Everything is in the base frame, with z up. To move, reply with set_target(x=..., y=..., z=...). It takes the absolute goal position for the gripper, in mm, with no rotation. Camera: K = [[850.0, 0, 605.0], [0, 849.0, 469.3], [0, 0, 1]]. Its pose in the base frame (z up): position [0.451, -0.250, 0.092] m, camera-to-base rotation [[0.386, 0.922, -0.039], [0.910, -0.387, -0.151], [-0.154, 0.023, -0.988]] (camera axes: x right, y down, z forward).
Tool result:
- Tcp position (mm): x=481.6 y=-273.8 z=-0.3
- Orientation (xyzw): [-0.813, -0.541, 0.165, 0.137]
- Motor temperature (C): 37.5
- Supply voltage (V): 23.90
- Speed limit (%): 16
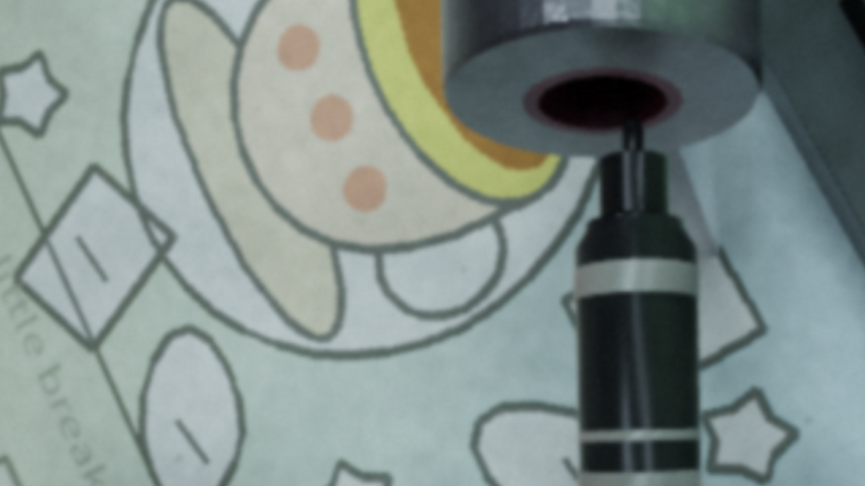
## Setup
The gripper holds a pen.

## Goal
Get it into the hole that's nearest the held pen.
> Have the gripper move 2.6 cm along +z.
set_target(x=481.6, y=-273.8, z=25.7)

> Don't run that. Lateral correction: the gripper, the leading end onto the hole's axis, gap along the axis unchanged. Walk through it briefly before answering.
Now at x=481.6 y=-273.8 z=-0.3
Move by x=-1.3 y=-3.1 z=-2.6
x: 481.6 - 1.3 = 480.3
y: -273.8 - 3.1 = -276.9
z: -0.3 - 2.6 = -2.9
Answer: set_target(x=480.3, y=-276.9, z=-2.9)
